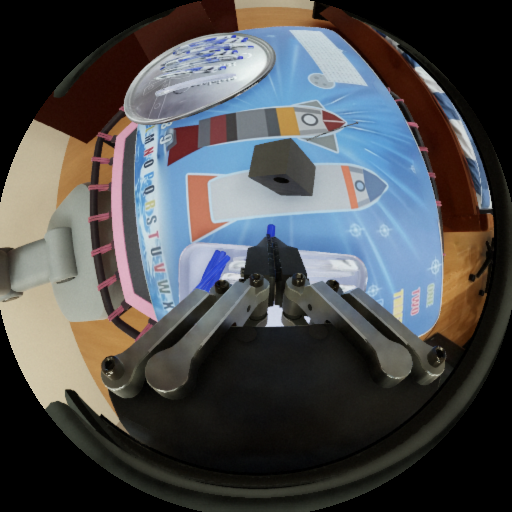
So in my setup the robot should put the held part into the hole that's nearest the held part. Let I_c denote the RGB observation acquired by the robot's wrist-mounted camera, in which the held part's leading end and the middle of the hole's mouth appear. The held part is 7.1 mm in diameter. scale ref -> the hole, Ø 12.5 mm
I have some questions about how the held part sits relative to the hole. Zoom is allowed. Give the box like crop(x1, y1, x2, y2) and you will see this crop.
crop(220, 160, 320, 260)
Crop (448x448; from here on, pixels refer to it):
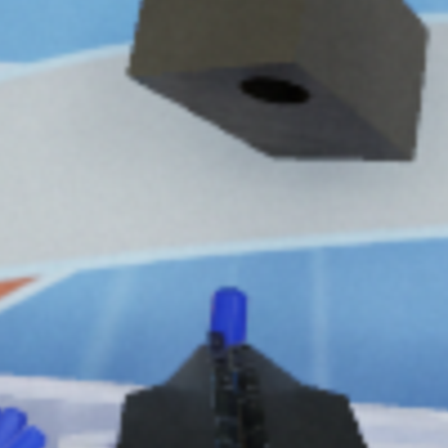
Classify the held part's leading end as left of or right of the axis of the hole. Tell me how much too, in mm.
left, 1.9 mm
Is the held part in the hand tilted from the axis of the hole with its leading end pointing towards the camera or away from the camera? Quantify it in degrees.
Unclear from this view: somewhere between 22° towards and 7° away. I'd look again from closer, or from another side.
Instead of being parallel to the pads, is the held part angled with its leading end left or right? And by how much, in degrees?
right, 4°
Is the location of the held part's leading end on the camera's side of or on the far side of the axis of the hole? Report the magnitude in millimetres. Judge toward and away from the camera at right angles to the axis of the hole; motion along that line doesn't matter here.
Can't tell exactly from this view: somewhere between 9.0 mm to the camera's side and 1.0 mm to the far side. A closer look or another angle would help.
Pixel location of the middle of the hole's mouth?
(274, 91)
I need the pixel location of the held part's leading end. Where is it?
(230, 288)
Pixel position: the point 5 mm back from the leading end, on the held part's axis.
(228, 319)
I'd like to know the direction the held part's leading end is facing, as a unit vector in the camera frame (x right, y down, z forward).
[0.08, -0.99, -0.09]
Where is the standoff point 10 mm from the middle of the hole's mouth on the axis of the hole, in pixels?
(266, 145)
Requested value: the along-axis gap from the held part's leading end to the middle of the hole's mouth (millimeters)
35.7 mm
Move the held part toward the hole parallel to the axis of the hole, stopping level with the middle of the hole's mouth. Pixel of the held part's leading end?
(264, 86)
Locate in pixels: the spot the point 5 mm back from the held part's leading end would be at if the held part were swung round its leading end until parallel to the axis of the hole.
(225, 318)
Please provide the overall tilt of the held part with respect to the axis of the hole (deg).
5°
